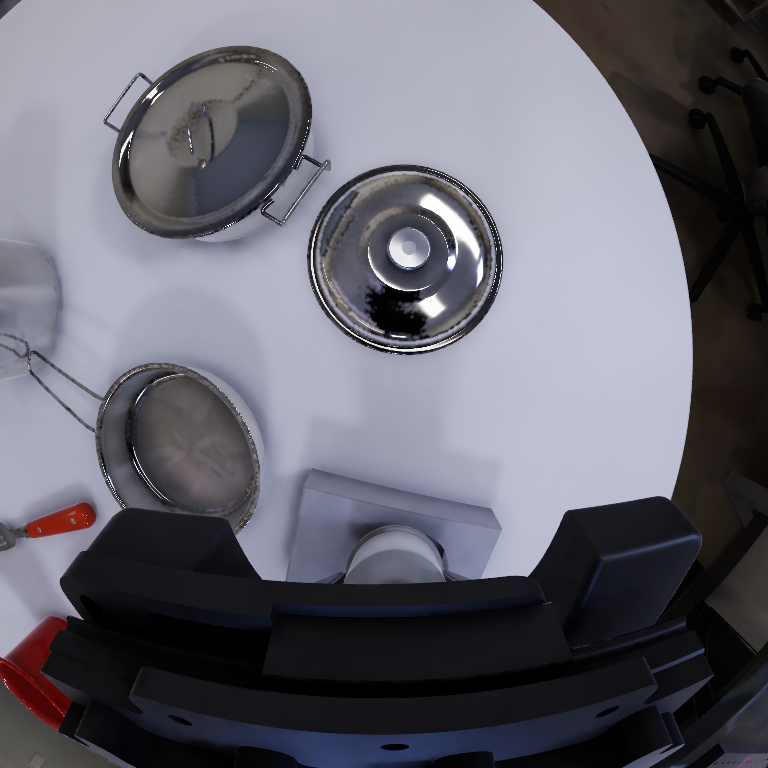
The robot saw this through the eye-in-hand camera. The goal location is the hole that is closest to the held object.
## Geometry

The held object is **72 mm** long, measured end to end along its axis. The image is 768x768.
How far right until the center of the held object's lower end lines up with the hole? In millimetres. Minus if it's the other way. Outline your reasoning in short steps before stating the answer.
Leading end at [394, 573], hole at [402, 570]
Gap along the axis ≈ 12.4 mm
Pushed straight in, it lands at [393, 558]
Its miss has a component of 7.9 px left
Scale that way ≈ 2.0 px/mm
Offset = 7.9 / 2.0 = 4.0 mm
=> 4.0

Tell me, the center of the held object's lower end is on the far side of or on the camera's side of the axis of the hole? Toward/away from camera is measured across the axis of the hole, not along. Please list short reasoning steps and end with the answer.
Leading end at [394, 573], hole at [402, 570]
Gap along the axis ≈ 12.4 mm
Pushed straight in, it lands at [393, 558]
Its miss has a component of 12.2 px towards the camera
Scale that way ≈ 1.57 px/mm
Offset = 12.2 / 1.57 = 7.8 mm
=> camera's side

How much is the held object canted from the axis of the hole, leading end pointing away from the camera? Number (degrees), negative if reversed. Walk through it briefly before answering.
If it were straight, the held object would be seen about 37° from end-on
It's seen about 12° from end-on
Its rear end leans 37 - 12 = 25° towards the camera, so its leading end points away from the camera
=> 25

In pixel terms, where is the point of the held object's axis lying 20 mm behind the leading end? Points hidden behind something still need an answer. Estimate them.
[395, 582]

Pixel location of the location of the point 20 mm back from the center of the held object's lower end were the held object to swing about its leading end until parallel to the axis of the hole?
[395, 599]
